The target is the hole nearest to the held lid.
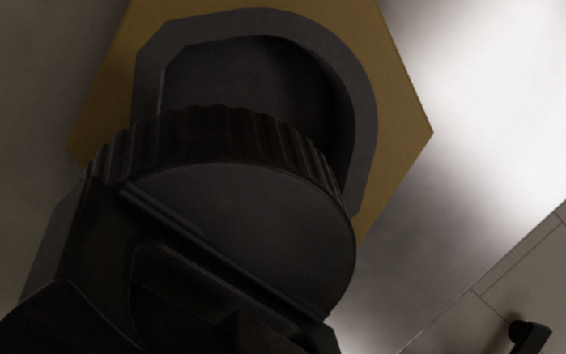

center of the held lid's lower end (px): (210, 218)
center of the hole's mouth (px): (258, 139)
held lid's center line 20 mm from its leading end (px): (214, 272)
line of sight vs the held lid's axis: 40°
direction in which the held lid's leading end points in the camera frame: [-0.13, -0.60, 0.79]
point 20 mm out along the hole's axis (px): (265, 156)
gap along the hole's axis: 43.7 mm
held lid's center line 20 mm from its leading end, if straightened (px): (213, 253)
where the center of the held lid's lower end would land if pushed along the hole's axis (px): (207, 167)
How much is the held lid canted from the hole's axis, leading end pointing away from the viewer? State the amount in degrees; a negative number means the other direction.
-15
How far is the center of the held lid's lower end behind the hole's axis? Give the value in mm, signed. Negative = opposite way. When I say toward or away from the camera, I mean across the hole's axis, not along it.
5.5
